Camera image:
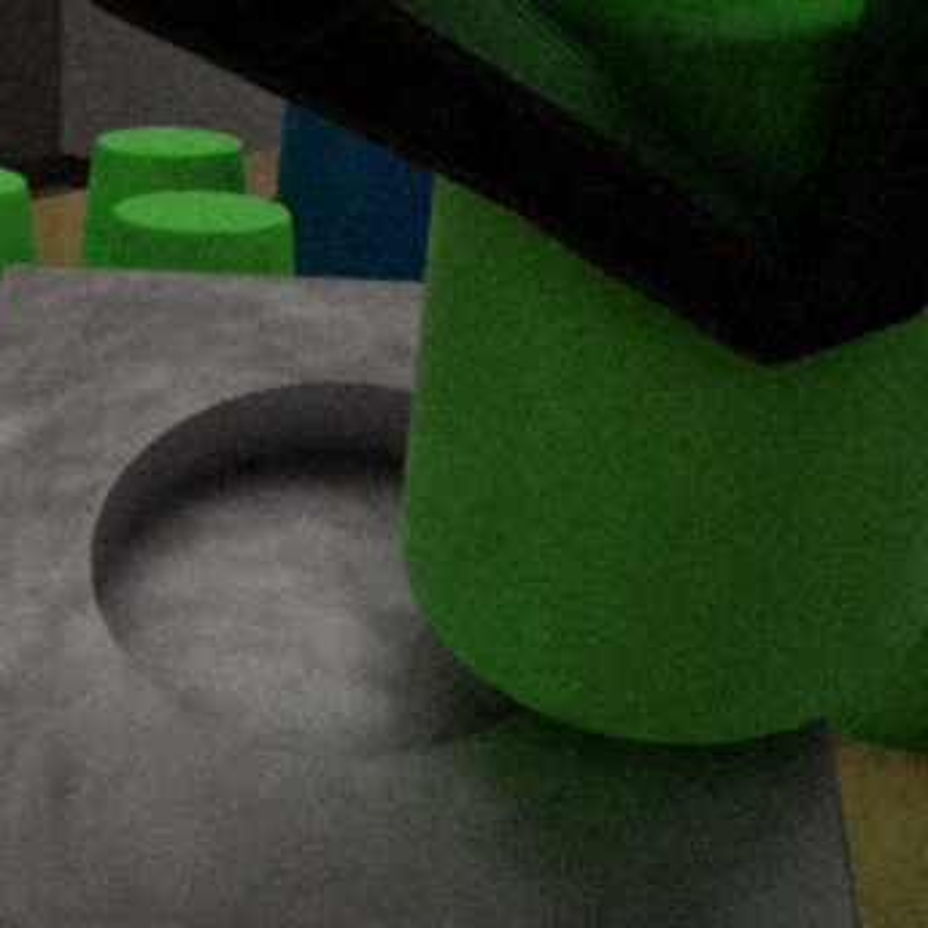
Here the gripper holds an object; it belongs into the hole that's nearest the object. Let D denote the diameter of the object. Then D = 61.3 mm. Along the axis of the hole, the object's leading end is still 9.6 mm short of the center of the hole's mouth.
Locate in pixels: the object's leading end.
(657, 526)
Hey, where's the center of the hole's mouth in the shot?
(338, 549)
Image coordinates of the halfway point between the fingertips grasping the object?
(751, 118)
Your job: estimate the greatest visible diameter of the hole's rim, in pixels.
506
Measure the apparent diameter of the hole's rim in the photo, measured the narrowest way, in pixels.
372
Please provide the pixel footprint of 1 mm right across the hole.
7.7
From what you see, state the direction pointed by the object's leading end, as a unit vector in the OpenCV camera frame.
[0.20, 0.64, 0.74]
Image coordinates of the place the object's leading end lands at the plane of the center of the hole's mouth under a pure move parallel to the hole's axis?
(644, 578)
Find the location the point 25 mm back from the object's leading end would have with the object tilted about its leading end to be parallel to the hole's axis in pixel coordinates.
(696, 372)
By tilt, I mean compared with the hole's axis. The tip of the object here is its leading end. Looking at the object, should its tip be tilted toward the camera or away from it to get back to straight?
toward
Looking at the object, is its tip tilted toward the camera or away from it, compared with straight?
away
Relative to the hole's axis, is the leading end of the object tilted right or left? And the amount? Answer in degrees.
5° right
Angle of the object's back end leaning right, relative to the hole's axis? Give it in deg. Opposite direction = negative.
-5
